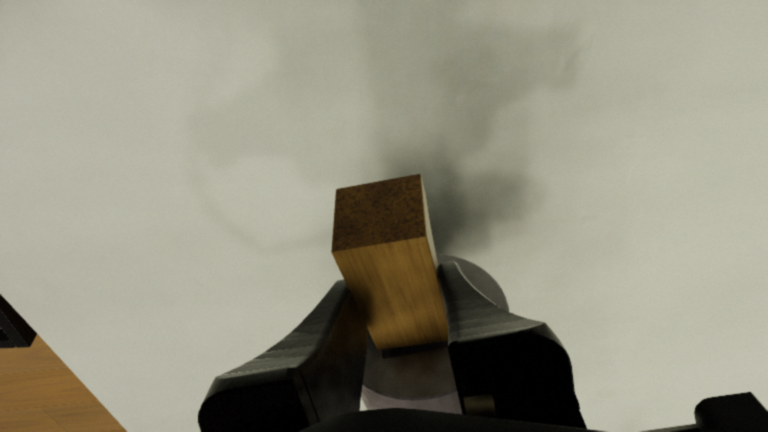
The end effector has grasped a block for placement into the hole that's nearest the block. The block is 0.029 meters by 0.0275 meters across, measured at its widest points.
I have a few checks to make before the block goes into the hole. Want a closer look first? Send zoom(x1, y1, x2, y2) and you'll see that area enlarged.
zoom(260, 130, 540, 410)
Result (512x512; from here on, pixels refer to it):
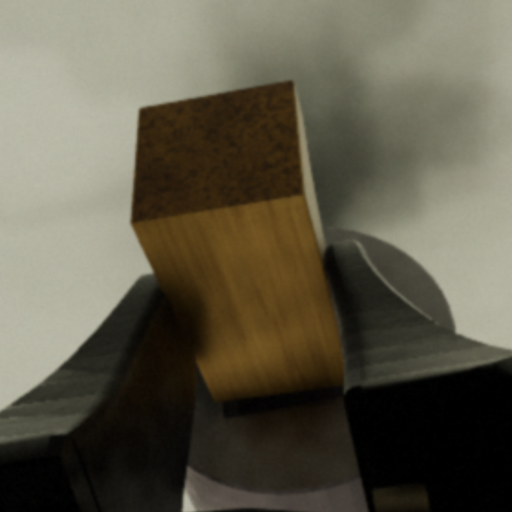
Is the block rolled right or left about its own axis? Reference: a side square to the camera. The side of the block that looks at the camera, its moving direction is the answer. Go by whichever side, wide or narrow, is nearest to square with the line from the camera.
left
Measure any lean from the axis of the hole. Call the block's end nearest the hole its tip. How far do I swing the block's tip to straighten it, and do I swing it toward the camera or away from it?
3.5°, toward the camera
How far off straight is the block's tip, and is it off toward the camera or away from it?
3.5°, away from the camera
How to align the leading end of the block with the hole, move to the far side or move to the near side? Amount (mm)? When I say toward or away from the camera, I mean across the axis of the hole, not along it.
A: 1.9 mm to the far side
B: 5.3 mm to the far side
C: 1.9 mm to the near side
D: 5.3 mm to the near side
C
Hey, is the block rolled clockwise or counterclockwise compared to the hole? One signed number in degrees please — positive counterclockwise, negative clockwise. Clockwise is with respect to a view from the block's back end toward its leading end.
-3.5
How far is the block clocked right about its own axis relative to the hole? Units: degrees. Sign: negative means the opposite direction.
-3.5
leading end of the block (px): (279, 335)
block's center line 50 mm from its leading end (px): (226, 180)
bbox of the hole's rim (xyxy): [216, 274, 380, 418]
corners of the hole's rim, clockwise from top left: (216, 302), (355, 274), (380, 390), (223, 418)
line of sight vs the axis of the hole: 37.5°
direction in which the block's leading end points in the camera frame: [0.23, 0.68, 0.70]
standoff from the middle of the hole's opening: 1.3 mm
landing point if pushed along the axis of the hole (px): (281, 339)
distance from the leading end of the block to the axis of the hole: 2.8 mm
